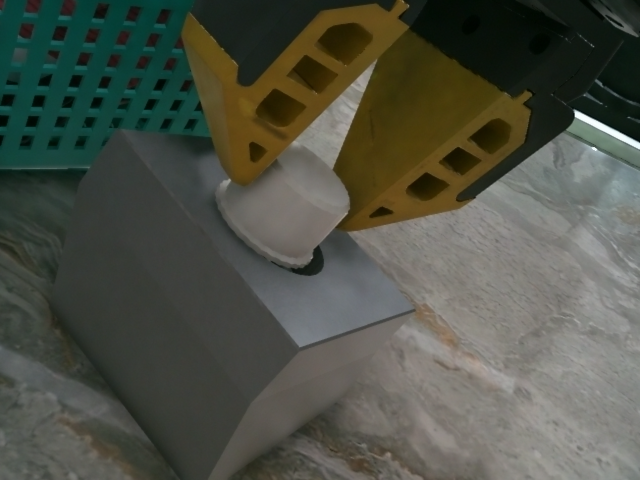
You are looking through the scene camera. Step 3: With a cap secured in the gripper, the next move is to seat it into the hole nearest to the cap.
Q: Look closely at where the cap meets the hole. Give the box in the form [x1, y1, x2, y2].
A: [180, 130, 390, 340]
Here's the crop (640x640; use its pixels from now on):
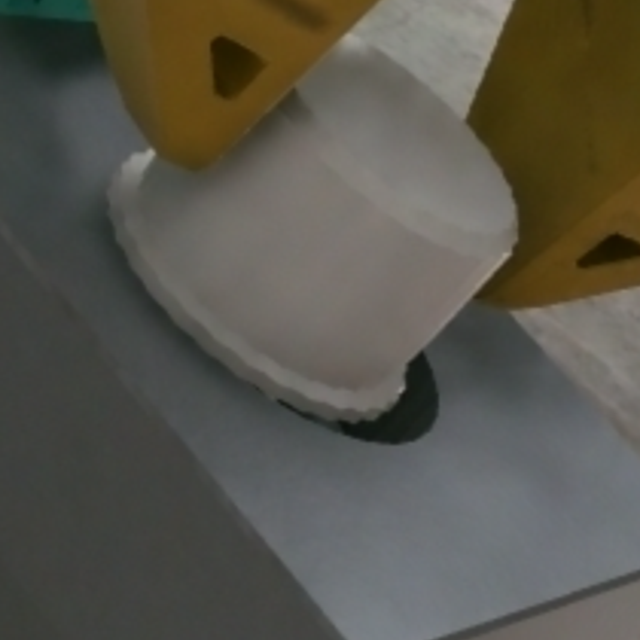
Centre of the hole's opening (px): x=283, y=300
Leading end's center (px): x=255, y=288
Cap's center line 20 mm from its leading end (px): x=391, y=132
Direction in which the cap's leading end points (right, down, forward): [-0.63, 0.68, 0.39]

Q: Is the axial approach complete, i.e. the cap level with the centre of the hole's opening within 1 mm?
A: Yes
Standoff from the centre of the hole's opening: 1 mm
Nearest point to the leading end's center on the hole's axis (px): x=288, y=293
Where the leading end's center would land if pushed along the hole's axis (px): x=249, y=295
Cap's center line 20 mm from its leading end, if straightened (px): x=387, y=128

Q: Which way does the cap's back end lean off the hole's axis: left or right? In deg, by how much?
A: Right, 1°

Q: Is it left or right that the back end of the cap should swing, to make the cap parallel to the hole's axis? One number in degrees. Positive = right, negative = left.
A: -1

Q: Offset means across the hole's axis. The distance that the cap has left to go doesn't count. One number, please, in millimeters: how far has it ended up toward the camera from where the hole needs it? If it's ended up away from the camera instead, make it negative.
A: +4 mm

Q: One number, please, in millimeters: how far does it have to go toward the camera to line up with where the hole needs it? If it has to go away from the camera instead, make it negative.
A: -4 mm
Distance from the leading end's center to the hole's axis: 5 mm
